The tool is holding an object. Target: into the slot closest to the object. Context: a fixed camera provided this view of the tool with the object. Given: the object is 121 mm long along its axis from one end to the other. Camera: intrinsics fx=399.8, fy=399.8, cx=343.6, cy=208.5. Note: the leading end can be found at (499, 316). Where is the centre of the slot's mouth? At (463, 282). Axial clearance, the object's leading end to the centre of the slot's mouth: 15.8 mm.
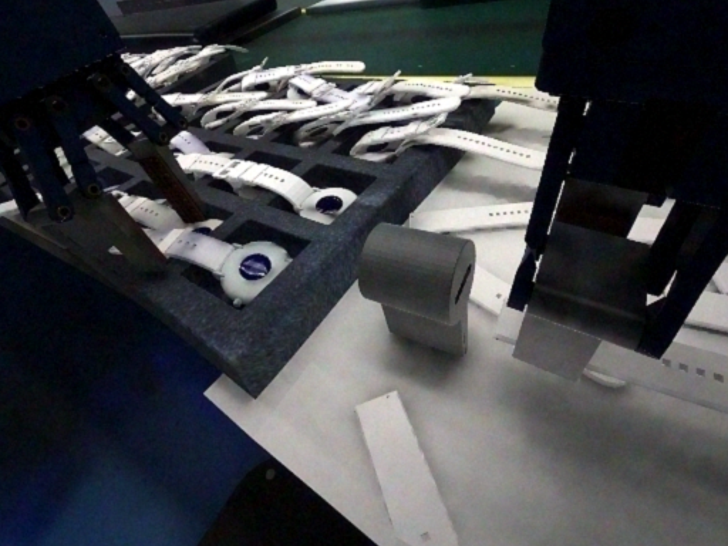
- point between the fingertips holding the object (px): (553, 328)
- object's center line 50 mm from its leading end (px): (647, 359)
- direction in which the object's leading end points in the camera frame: [-0.84, -0.17, 0.52]
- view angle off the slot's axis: 77 deg
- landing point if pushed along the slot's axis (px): (461, 305)

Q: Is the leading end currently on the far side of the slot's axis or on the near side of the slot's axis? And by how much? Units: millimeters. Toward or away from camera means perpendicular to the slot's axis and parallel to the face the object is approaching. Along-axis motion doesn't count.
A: Hard to tell from this view: probably between 0.0 mm and 11.0 mm to the far side. A closer look or another angle would help.
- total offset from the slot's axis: 10.8 mm
